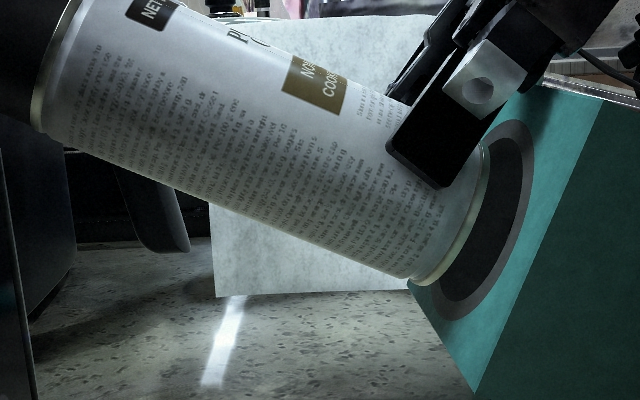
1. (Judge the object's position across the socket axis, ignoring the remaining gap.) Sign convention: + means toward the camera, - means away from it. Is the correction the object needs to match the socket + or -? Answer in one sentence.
The correction is +.
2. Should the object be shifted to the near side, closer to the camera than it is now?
Yes
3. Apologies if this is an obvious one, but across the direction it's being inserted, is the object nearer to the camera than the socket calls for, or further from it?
further
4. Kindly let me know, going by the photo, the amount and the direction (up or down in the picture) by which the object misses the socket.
Down, 1 mm
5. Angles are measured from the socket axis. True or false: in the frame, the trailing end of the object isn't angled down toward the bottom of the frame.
True
